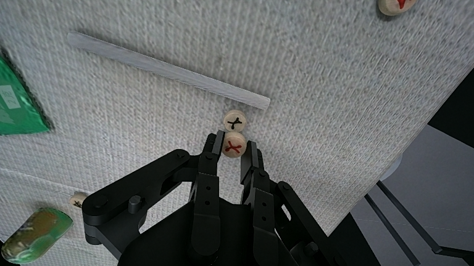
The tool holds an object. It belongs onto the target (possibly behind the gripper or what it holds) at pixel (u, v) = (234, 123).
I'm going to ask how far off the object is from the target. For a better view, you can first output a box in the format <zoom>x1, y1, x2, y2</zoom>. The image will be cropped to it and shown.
<zoom>180, 80, 280, 180</zoom>
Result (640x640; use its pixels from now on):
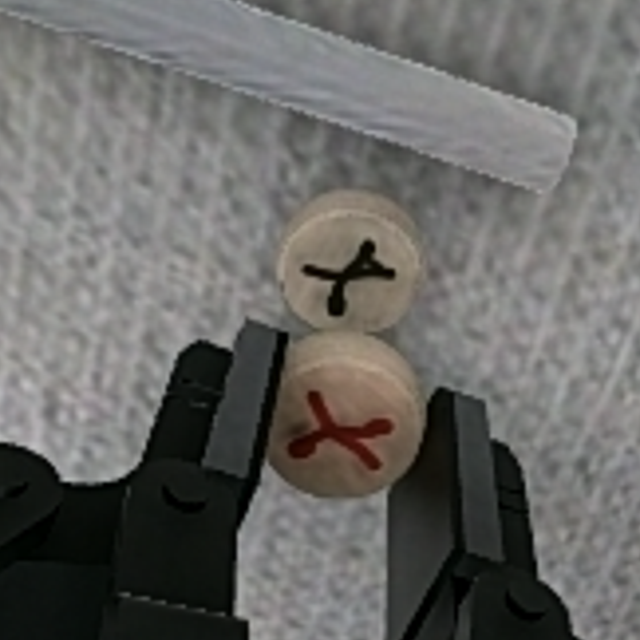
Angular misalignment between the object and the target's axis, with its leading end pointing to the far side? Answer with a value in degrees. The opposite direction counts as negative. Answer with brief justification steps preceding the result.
If it were straight, the object would be seen about 33° from end-on
It's seen about 28° from end-on
Its rear end leans 33 - 28 = 5° to the near side, so its leading end points to the far side
=> 5
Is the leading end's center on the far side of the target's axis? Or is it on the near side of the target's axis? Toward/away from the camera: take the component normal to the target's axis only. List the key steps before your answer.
Leading end at (341, 397), target at (349, 278)
Gap along the axis ≈ 23.2 mm
Pushed straight on, it lands at (347, 322)
Its miss has a component of 44.6 px to the far side
Scale that way ≈ 5.26 px/mm
Offset = 44.6 / 5.26 = 8.5 mm
=> far side
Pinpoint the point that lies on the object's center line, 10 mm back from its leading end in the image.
(339, 430)
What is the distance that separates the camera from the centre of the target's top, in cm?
18.9 cm
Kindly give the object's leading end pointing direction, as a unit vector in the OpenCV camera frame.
[0.00, -0.43, 0.90]
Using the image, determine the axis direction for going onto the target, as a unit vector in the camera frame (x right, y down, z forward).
[0.03, -0.50, 0.86]
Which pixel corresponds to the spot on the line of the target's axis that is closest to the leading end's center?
(343, 349)
